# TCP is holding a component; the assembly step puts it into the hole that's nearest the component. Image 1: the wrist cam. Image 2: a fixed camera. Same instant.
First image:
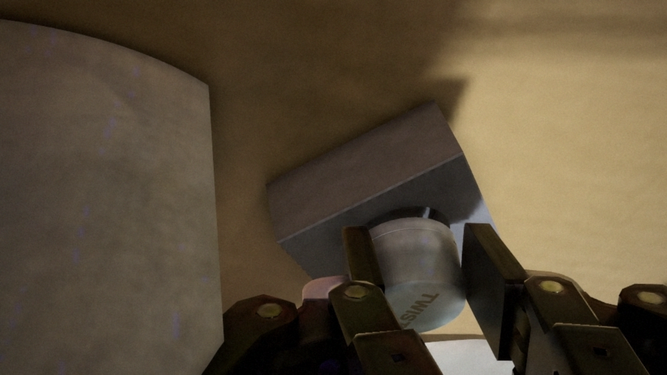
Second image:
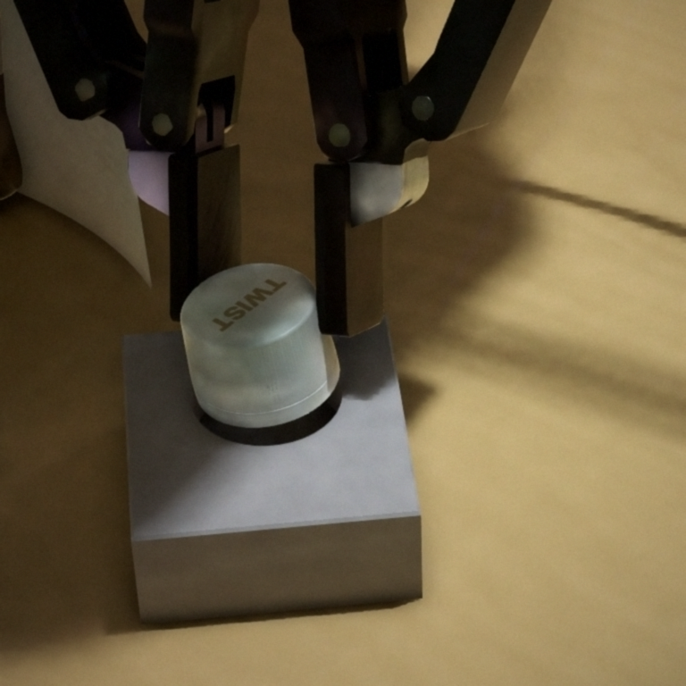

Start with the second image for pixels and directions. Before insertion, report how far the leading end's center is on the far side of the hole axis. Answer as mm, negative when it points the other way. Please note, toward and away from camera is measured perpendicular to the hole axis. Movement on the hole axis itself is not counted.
0.7

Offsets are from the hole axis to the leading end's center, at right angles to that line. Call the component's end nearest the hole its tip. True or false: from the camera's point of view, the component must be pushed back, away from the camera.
False

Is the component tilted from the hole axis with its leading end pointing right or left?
right

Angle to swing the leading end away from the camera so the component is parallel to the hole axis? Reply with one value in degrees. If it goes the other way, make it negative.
2
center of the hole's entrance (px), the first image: (399, 241)
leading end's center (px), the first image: (403, 249)
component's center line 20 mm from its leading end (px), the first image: (414, 305)
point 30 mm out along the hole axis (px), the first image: (429, 322)
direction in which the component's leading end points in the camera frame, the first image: [-0.08, -0.73, 0.68]
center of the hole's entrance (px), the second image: (266, 394)
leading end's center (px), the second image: (267, 379)
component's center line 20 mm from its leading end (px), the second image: (250, 309)
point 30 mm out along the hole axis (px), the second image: (259, 289)
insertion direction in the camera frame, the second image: [0.03, 0.76, 0.65]
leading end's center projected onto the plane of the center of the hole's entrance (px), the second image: (268, 392)
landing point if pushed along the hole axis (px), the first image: (400, 240)

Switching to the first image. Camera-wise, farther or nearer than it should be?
Nearer

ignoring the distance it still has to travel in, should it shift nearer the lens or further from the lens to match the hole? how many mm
further from the lens, 0.7 mm
